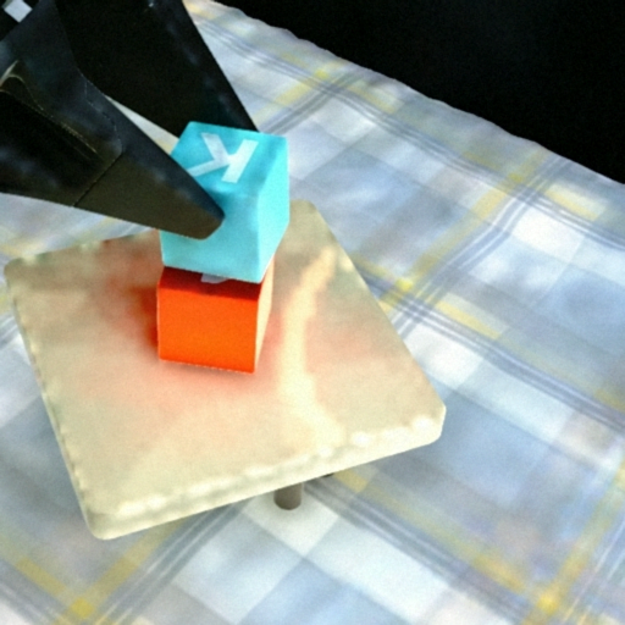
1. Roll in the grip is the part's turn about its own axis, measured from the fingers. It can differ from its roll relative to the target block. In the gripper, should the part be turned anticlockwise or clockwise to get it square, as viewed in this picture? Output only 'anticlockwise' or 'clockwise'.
clockwise

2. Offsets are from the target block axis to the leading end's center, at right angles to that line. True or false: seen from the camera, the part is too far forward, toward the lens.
False

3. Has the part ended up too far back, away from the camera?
Yes

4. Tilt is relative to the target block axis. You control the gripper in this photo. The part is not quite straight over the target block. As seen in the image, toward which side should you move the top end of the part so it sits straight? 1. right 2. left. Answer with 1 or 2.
1

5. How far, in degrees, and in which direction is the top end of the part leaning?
4° to the left

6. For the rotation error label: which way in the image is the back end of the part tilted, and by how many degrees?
Left, 4°

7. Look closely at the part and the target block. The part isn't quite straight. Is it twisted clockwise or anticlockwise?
clockwise

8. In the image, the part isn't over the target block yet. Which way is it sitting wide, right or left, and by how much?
Right, 2.8 mm
